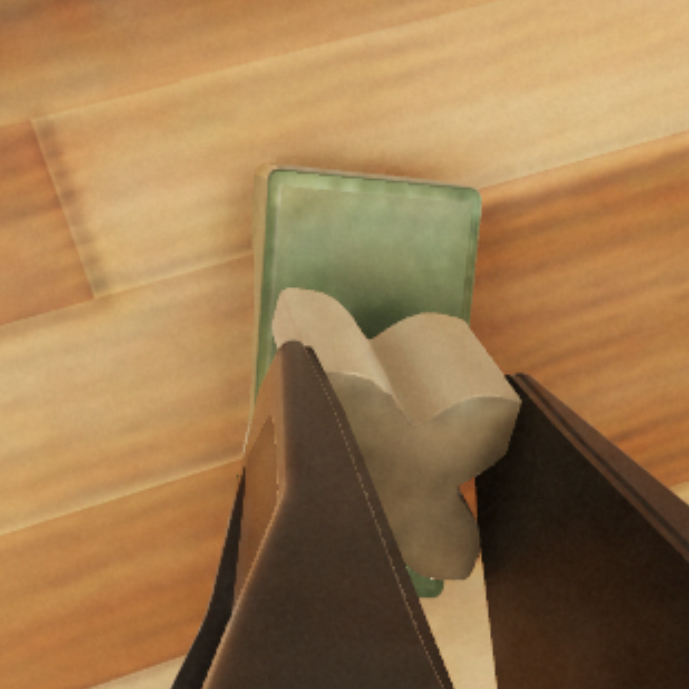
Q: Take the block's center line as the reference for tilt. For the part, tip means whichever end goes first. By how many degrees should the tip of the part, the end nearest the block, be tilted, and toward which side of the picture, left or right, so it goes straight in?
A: 2° to the right
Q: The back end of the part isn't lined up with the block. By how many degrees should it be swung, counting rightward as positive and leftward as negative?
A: -2°
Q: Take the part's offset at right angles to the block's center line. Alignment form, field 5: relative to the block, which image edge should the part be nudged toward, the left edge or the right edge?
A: Right edge
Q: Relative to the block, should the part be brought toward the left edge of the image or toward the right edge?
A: It should be brought toward the right edge.
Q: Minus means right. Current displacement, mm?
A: 3 mm
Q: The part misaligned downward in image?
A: No
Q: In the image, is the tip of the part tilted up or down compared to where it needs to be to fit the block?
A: up
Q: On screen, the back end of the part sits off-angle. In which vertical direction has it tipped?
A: Down
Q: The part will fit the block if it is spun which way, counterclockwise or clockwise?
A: counterclockwise
